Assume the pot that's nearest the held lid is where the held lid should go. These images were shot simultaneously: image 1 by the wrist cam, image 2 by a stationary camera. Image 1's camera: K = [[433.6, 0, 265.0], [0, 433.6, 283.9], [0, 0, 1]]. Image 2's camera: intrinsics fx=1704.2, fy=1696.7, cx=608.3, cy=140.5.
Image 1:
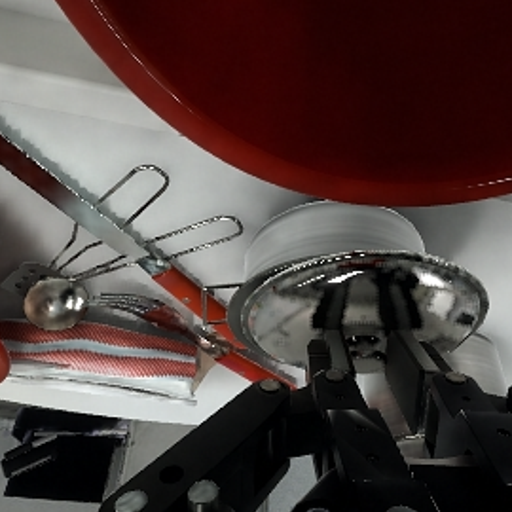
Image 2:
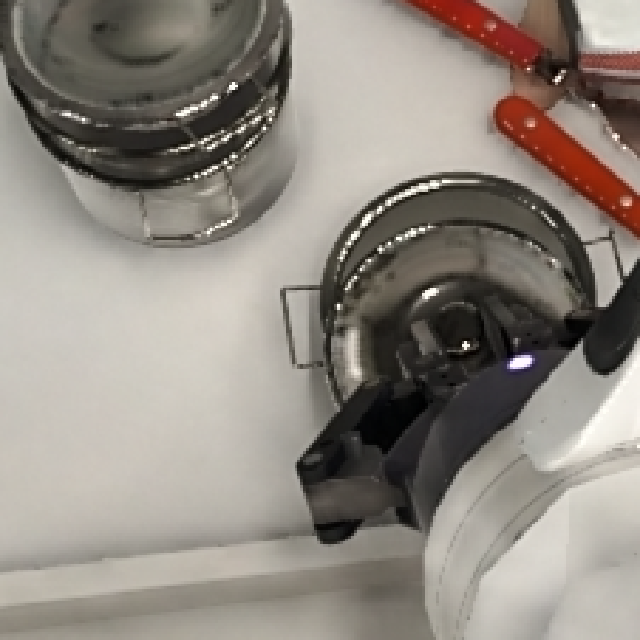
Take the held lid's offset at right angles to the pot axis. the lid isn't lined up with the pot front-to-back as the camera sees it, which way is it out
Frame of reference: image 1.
forward, toward the camera

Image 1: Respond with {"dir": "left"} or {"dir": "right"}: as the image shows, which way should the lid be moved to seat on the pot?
{"dir": "left"}
